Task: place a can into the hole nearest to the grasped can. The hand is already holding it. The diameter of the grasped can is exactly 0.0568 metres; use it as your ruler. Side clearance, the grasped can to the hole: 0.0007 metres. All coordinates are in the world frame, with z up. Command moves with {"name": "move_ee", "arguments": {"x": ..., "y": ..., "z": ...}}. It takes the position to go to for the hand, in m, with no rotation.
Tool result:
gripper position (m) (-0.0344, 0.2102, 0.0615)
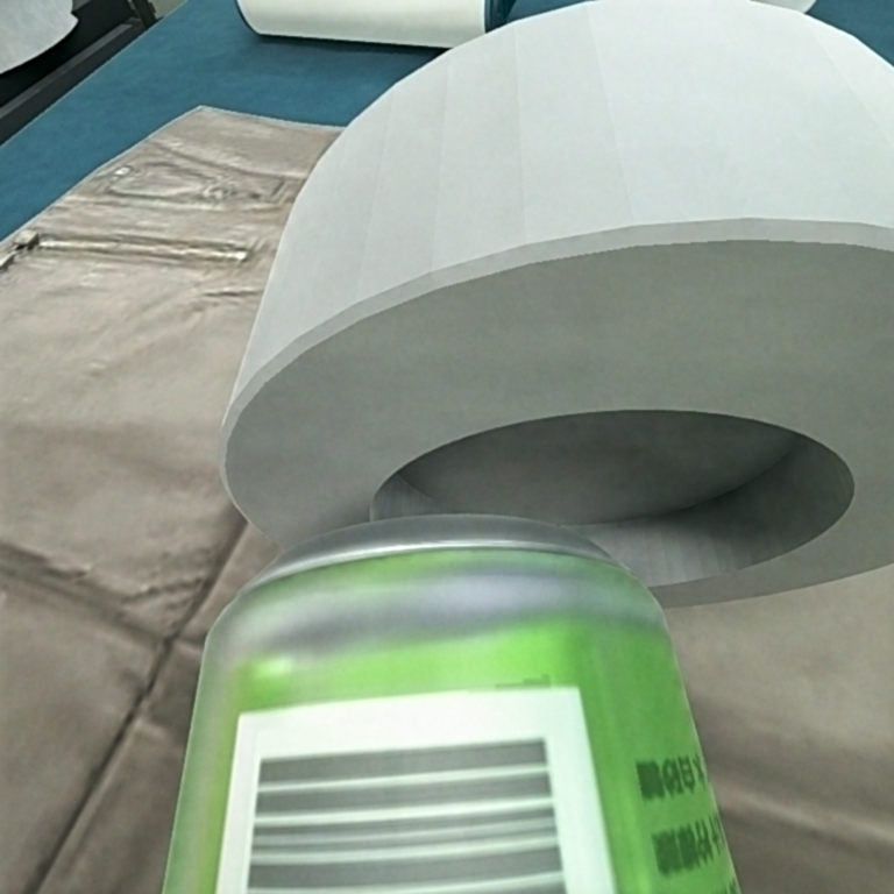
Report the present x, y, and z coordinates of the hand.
(-0.0344, 0.2102, 0.0615)
